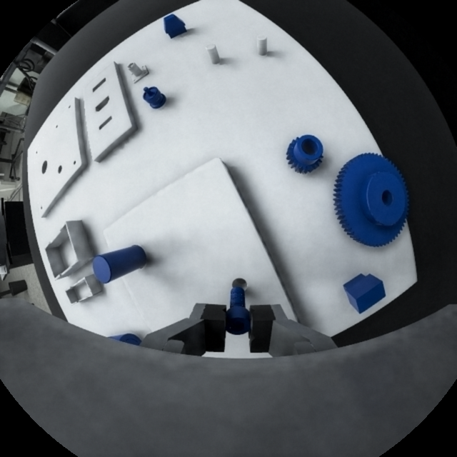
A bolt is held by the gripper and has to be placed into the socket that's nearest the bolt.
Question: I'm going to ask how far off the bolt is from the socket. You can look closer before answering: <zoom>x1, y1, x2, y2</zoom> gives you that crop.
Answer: <zoom>190, 260, 290, 360</zoom>
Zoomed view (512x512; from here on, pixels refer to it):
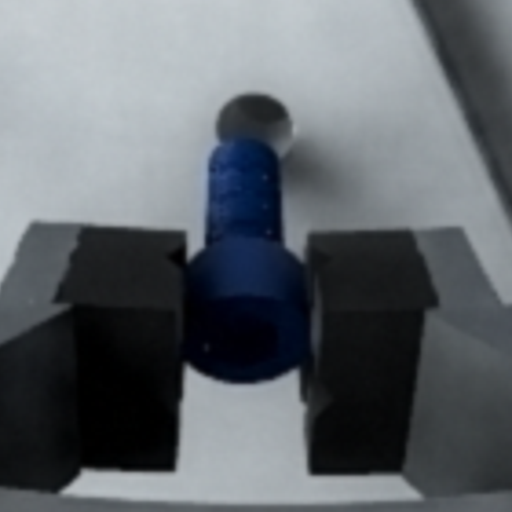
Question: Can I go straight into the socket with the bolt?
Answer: Not yet. Swing the bolt's rear end 9.8° to the left and 10.5° toward the viewer, pivoting on its leading end. Shift the bolt 2.5 mm toward the viewer. Then slide it straight in.
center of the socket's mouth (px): (255, 130)
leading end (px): (244, 163)
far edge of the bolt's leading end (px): (234, 190)
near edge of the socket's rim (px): (265, 95)
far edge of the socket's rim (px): (245, 163)
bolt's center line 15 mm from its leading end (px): (244, 248)
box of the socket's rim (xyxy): [217, 94, 293, 164]
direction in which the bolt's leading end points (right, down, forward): [0.04, -0.29, 0.96]
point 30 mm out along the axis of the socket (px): (218, 250)
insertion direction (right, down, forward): [0.16, -0.08, 0.98]
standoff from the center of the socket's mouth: 4.6 mm
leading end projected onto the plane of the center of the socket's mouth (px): (248, 148)
